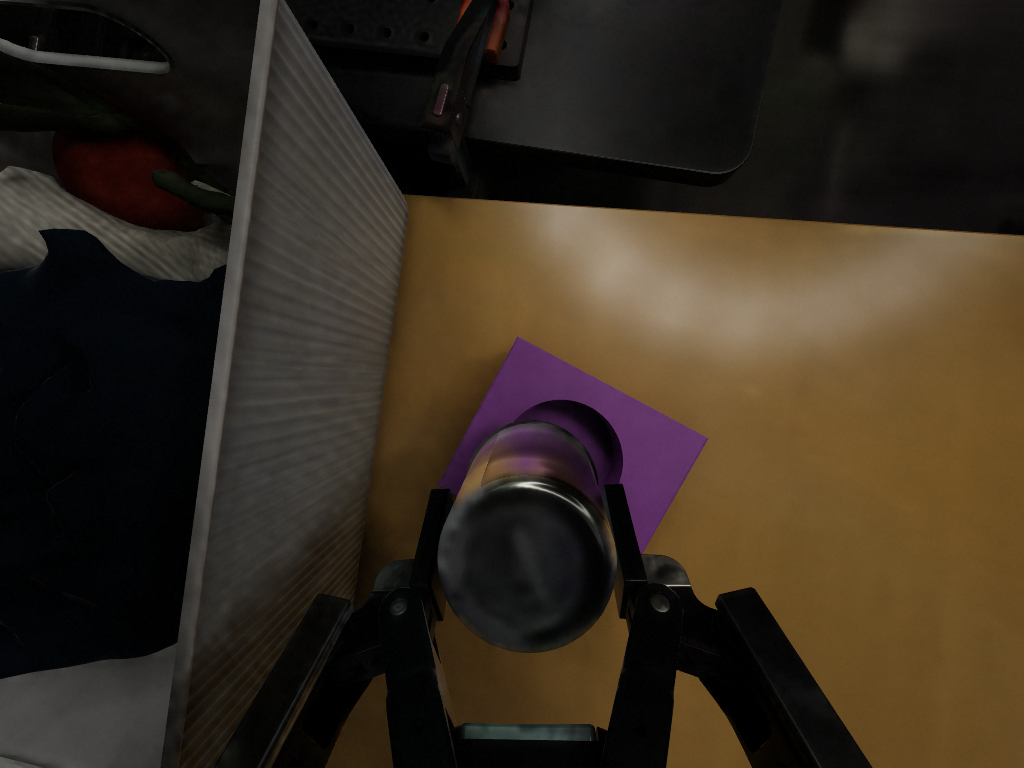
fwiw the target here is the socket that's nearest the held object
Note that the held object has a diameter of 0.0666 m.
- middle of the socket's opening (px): [560, 460]
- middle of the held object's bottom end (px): [531, 485]
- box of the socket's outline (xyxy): [500, 399, 622, 521]
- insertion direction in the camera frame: [0.08, -0.01, 1.00]
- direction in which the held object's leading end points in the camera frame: [0.06, 0.00, 1.00]
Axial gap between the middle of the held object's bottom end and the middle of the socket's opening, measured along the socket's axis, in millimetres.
Unclear when looking along the axis: about 14 to 38 mm. A look from the side would settle it.
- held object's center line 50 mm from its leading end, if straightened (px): [526, 519]
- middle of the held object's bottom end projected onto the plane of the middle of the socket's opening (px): [532, 475]
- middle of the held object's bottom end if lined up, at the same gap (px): [562, 469]
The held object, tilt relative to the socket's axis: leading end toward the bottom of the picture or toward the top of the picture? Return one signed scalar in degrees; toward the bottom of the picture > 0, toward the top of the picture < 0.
1
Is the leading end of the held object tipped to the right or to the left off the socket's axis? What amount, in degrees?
left, 1 degree
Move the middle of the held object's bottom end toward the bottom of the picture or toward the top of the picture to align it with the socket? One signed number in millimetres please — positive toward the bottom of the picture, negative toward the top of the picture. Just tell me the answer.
-8.8
